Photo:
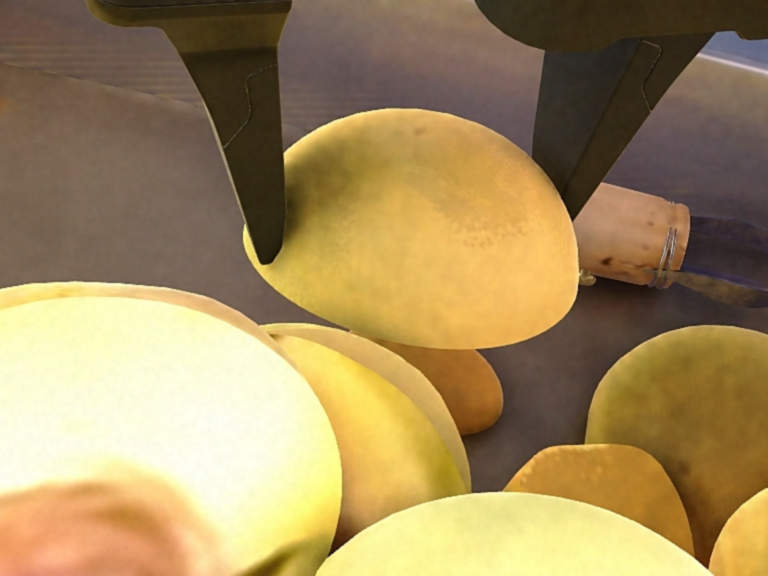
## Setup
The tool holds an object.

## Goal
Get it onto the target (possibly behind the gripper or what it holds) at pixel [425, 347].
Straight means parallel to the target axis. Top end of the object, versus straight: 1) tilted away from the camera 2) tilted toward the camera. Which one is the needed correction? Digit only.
2
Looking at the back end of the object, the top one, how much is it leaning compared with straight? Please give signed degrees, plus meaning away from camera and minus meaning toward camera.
+7°
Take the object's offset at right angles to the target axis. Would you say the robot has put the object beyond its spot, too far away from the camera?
No
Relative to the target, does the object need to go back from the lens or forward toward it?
Back from the lens, 5 mm.
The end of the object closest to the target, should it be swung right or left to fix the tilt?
It should be swung left.
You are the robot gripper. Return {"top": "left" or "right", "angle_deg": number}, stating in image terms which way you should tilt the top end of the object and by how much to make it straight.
{"top": "right", "angle_deg": 4}
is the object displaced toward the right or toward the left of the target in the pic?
toward the left
